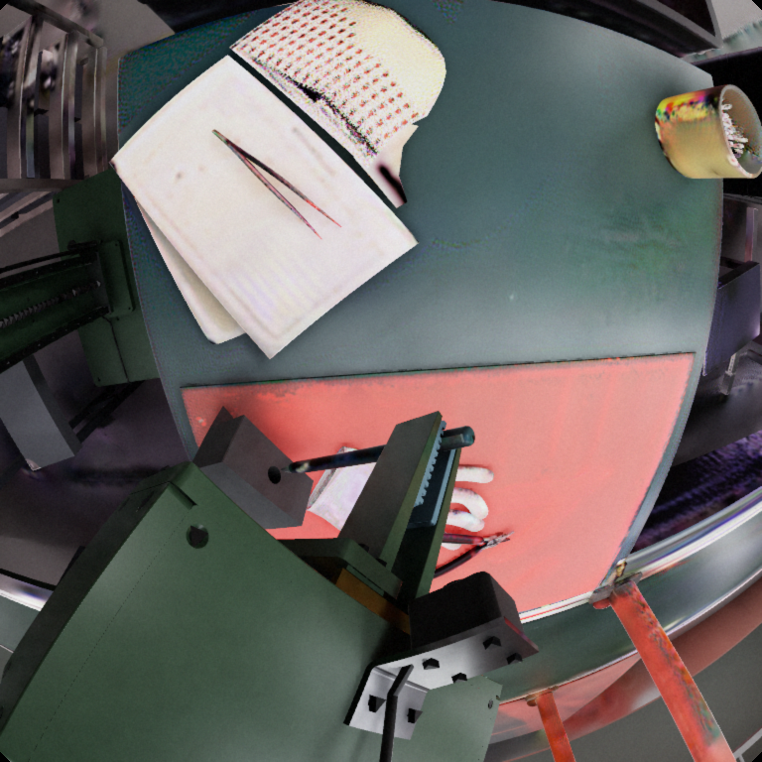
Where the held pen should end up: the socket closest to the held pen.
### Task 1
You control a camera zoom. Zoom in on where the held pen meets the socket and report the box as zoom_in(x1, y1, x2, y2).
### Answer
zoom_in(230, 410, 330, 510)
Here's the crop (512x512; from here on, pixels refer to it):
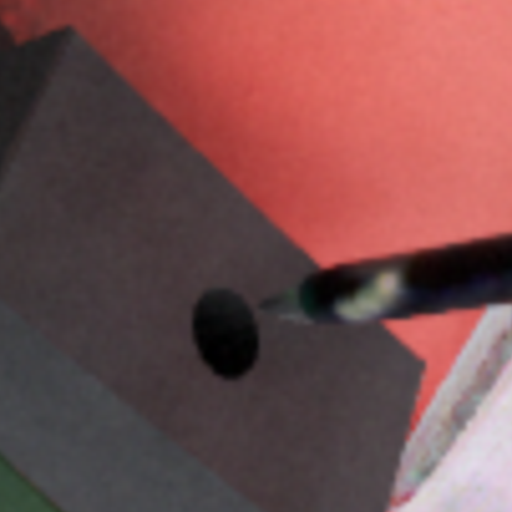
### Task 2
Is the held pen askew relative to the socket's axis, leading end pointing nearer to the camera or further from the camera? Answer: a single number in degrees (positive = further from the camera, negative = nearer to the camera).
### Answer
15
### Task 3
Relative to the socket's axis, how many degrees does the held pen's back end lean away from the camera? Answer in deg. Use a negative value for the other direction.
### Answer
-15
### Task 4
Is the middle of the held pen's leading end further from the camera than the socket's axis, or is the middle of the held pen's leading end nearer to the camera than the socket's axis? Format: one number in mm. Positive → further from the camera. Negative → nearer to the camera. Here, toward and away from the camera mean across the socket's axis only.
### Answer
-3
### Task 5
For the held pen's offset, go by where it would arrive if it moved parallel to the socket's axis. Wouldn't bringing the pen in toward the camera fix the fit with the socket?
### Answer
No
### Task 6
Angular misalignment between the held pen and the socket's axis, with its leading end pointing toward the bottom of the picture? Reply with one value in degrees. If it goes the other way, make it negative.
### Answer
-3
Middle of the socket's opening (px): [226, 332]
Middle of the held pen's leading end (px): [263, 307]
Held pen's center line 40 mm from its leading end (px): [448, 278]
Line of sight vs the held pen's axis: 33°
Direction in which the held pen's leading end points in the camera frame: [-0.74, 0.26, 0.62]
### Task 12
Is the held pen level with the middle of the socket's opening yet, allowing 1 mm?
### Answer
No
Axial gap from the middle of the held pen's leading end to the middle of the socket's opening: 11 mm
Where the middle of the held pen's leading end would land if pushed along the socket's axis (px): [207, 319]
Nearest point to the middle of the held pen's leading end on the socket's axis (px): [282, 320]
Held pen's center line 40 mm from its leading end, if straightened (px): [503, 250]
